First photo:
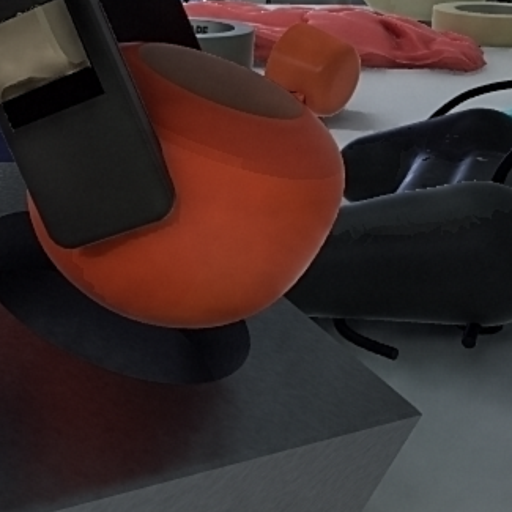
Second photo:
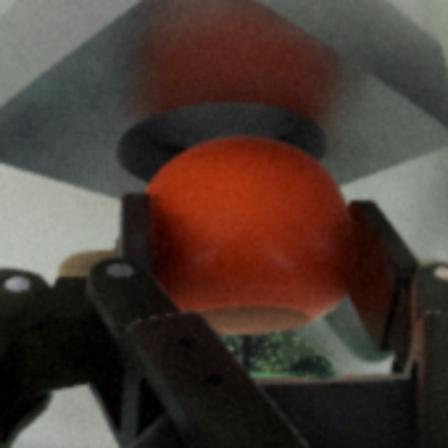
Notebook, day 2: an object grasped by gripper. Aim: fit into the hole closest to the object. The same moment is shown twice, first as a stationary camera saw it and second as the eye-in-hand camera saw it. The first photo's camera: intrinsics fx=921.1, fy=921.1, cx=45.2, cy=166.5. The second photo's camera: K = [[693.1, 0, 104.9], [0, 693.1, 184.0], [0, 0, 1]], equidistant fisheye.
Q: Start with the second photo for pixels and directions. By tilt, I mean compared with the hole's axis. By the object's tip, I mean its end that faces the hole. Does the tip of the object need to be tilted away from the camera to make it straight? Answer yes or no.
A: no
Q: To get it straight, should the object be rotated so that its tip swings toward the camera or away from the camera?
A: Toward the camera
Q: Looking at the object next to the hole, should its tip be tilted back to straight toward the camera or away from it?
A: Its tip should be tilted back toward the camera.
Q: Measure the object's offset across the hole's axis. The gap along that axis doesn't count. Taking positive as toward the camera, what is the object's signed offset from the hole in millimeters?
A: -4.0 mm
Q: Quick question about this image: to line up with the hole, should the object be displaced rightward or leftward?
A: It should be displaced leftward.
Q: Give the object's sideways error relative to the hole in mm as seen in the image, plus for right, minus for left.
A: +4.7 mm
